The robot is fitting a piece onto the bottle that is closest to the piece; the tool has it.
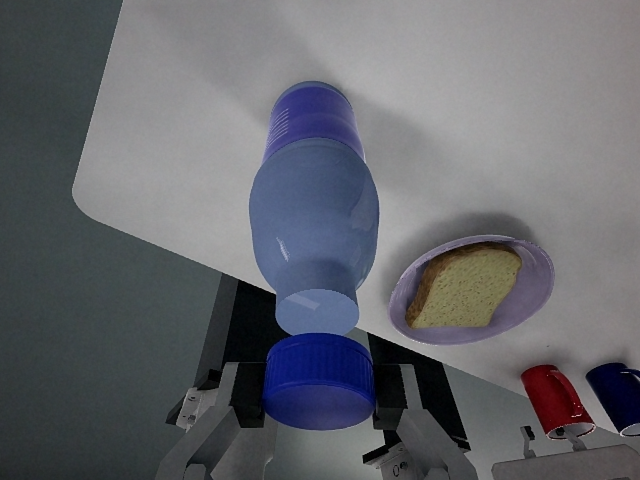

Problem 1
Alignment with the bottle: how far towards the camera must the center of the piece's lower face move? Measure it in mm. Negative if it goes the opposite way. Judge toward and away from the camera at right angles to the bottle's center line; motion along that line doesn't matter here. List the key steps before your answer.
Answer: Leading end at (319, 362), bottle at (317, 317)
Gap along the axis ≈ 16.2 mm
Pushed straight on, it lands at (318, 326)
Its miss has a component of 9.7 px further from the camera
Scale that way ≈ 1.44 px/mm
Offset = 9.7 / 1.44 = 6.7 mm
=> 6.7

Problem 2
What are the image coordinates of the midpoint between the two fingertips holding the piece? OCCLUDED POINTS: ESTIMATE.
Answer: (319, 367)

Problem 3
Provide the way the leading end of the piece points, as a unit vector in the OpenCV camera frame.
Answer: [0.03, -0.65, 0.76]

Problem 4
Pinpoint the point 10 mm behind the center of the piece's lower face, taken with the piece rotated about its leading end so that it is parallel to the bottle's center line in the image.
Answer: (320, 387)

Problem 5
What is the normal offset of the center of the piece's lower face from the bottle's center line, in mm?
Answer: 6.8
